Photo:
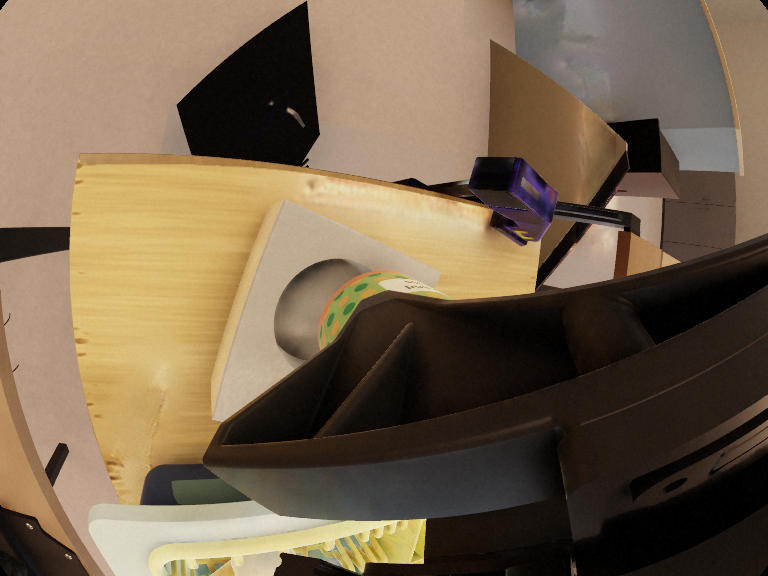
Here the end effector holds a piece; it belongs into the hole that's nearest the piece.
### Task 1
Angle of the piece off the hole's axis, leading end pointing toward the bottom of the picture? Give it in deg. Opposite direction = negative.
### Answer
-5
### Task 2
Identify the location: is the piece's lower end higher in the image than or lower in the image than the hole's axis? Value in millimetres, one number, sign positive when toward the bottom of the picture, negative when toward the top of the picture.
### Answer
3.3
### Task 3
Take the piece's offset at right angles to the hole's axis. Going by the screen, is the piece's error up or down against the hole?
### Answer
The error is down on the screen.
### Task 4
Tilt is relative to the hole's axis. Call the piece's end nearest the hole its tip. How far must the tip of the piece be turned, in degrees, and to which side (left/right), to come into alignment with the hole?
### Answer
7 degrees, left
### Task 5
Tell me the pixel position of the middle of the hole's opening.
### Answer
[336, 322]
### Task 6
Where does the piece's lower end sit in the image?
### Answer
[378, 330]
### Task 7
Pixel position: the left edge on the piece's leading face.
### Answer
[317, 336]
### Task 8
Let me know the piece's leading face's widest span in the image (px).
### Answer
122 px
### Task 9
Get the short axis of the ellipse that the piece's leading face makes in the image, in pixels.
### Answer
105 px
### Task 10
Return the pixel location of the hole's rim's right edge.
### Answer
[392, 314]
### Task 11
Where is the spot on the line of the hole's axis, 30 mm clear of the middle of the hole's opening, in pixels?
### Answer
[361, 340]
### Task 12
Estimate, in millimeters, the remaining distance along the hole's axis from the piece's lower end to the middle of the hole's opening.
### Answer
12.0 mm
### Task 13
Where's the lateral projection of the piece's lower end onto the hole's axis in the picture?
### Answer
[345, 329]
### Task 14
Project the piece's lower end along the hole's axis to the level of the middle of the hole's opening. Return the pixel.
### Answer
[368, 323]
